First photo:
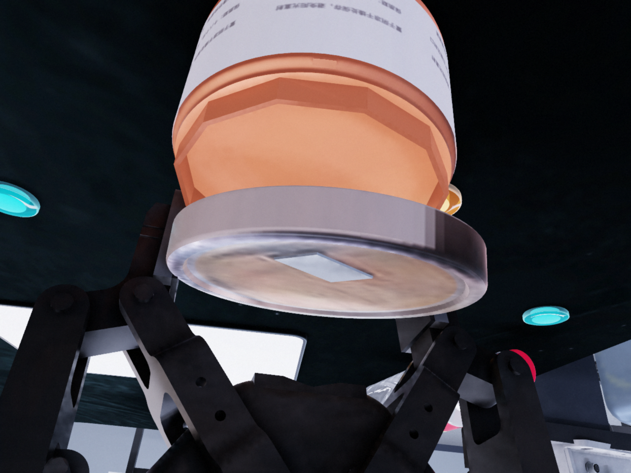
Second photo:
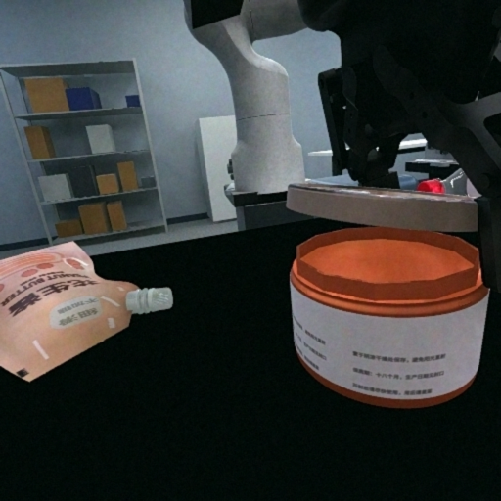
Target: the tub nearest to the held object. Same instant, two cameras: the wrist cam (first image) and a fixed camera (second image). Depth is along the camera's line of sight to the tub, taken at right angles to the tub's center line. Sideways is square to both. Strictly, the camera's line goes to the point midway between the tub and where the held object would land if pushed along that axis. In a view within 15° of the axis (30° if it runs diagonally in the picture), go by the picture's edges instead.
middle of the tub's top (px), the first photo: (310, 200)
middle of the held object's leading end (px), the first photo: (326, 252)
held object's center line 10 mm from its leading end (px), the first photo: (324, 286)
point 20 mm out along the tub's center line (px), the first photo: (304, 260)
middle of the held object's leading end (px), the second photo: (377, 213)
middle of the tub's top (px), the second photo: (379, 248)
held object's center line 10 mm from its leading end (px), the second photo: (380, 192)
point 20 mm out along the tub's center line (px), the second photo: (380, 205)
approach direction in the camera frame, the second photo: [0.10, 0.95, 0.31]
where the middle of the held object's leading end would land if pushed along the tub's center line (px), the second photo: (376, 243)
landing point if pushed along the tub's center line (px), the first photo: (329, 209)

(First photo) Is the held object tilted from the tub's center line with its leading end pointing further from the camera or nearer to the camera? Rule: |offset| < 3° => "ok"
nearer

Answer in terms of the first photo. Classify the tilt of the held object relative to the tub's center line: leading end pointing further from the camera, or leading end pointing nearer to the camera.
nearer

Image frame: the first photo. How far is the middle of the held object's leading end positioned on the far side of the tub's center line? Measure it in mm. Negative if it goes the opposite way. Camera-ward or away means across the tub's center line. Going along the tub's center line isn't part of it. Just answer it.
4

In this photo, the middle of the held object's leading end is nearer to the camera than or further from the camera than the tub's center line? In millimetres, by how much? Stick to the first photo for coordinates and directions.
further, 4 mm

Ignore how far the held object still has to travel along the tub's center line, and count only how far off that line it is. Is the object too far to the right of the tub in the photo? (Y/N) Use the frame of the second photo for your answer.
N
